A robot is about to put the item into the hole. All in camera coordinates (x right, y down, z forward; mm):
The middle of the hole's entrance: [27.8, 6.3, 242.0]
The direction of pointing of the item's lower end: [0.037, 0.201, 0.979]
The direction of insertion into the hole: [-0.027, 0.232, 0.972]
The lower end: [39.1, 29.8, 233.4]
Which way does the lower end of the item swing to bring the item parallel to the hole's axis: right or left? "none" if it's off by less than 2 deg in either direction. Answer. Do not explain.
Left
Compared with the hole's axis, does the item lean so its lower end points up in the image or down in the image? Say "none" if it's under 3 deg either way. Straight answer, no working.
none
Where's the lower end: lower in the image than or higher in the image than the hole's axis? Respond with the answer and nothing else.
Lower
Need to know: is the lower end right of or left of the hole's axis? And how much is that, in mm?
Right, 11.3 mm
